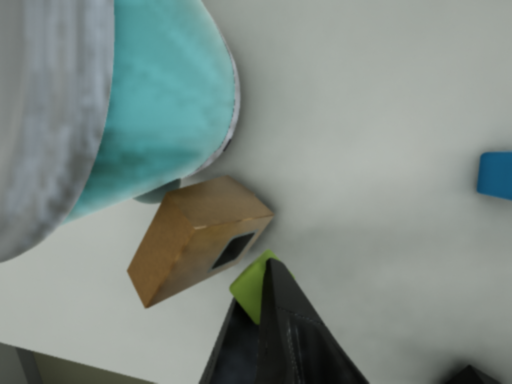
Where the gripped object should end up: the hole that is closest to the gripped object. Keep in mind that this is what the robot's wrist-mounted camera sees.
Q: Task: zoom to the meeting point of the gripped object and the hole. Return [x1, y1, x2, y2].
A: [180, 190, 280, 290]
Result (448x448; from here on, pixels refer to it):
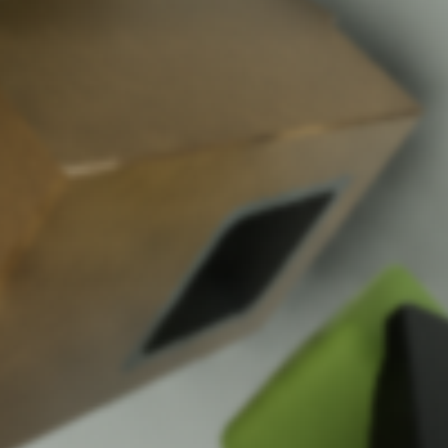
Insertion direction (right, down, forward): [-0.67, -0.61, 0.42]
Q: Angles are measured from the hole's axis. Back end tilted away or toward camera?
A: away
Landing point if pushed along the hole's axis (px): [240, 259]
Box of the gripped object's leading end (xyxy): [207, 253, 398, 444]
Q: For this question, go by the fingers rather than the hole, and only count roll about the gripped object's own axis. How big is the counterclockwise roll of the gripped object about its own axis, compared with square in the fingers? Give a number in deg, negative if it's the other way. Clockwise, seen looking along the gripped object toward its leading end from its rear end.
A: -14
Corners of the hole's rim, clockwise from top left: [233, 218], [341, 187], [252, 307], [134, 360]
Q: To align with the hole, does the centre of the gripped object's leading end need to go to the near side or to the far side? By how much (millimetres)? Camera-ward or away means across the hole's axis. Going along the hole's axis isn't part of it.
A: Unclear from this view: somewhere between 2 mm to the far side and 12 mm to the far side. A closer look or another angle would help.
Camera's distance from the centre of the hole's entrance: 13.4 cm
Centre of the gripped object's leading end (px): [310, 341]
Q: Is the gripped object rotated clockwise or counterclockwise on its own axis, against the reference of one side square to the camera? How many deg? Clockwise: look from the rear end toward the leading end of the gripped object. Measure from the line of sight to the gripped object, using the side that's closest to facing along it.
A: Counterclockwise, 31°
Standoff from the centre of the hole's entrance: 15 mm
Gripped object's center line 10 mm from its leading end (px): [359, 399]
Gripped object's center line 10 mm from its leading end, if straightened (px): [359, 400]
